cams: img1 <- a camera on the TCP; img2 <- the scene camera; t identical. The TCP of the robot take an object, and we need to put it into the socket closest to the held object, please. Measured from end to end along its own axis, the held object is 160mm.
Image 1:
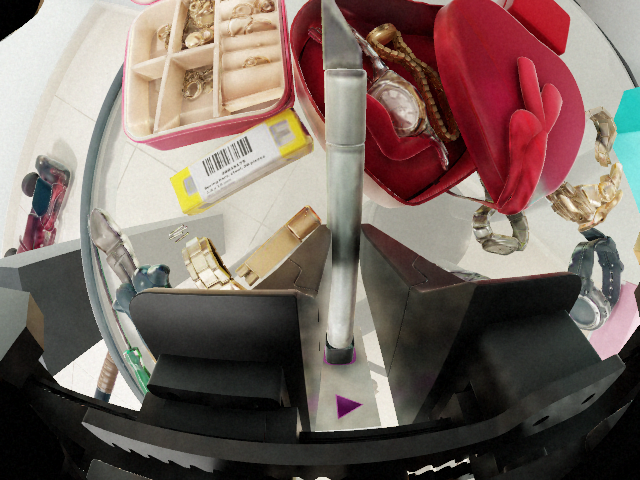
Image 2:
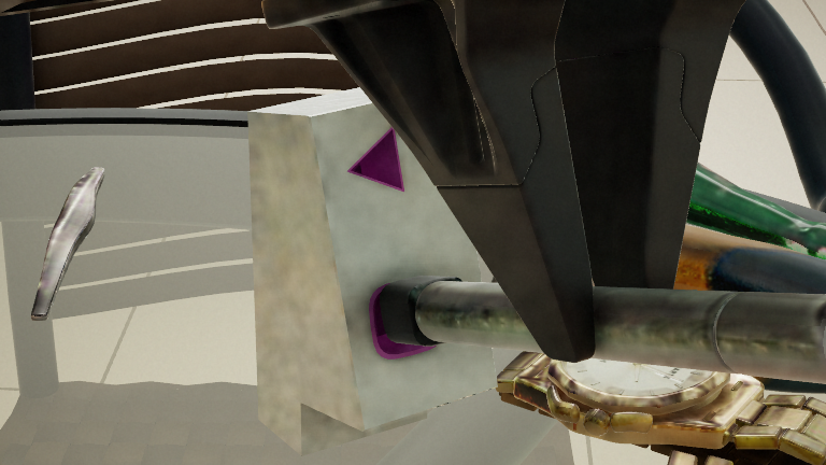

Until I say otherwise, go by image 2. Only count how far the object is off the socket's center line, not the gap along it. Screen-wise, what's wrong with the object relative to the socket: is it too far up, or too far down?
It's too far up on the screen.

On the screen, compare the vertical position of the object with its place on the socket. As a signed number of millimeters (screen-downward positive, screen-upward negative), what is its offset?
-1.9 mm

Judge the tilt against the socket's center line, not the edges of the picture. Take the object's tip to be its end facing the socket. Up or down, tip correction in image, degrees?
Up 6°

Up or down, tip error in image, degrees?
Down 6°

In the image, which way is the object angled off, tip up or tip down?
Tip down

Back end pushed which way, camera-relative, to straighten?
Away from the camera.

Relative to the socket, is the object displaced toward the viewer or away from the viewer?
Toward the viewer
